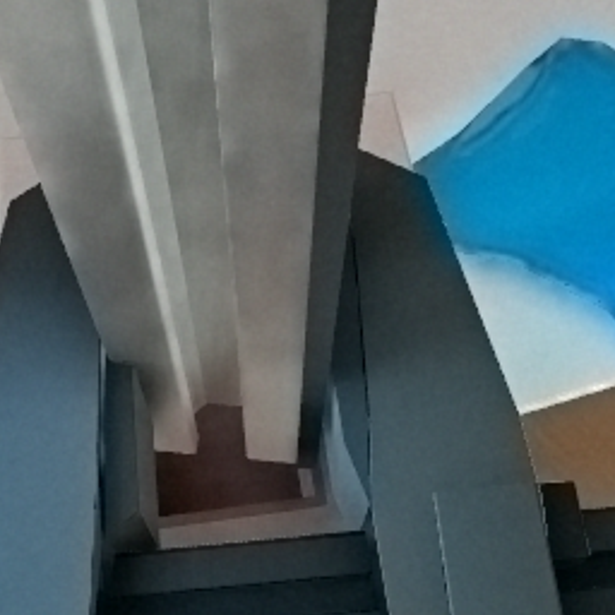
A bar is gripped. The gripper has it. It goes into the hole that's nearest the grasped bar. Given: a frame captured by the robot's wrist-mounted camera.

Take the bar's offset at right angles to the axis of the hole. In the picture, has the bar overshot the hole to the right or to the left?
It has overshot to the right.
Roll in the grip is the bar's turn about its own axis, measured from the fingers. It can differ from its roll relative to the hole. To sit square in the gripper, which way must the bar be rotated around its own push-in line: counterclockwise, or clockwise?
It must be rotated counterclockwise, by 10 degrees.
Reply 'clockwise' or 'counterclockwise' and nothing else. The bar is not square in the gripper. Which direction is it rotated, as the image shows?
clockwise
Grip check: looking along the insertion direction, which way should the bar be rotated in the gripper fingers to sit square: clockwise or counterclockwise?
Counterclockwise
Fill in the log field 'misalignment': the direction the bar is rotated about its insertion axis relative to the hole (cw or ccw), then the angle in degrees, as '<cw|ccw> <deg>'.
cw 14
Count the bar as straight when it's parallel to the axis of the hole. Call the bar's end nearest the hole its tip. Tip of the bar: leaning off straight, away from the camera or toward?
Away
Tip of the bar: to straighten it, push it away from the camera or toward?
Toward
